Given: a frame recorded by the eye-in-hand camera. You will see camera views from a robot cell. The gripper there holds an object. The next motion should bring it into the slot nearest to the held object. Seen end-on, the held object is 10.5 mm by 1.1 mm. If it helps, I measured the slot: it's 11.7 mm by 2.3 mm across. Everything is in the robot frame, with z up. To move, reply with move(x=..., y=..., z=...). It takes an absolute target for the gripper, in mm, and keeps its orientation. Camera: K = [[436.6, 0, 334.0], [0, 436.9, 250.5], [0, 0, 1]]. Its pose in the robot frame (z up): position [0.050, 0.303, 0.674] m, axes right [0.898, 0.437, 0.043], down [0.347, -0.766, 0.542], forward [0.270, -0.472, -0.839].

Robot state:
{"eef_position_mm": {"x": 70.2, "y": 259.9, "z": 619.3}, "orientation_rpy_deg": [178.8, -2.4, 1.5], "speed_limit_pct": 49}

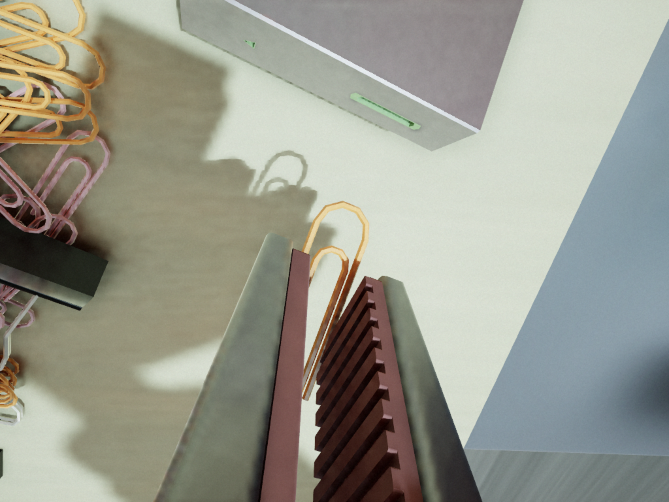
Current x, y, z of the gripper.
{"x": 70.2, "y": 259.9, "z": 619.3}
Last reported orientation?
[178.8, -2.4, 1.5]
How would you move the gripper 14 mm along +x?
move(x=84.2, y=259.9, z=619.3)
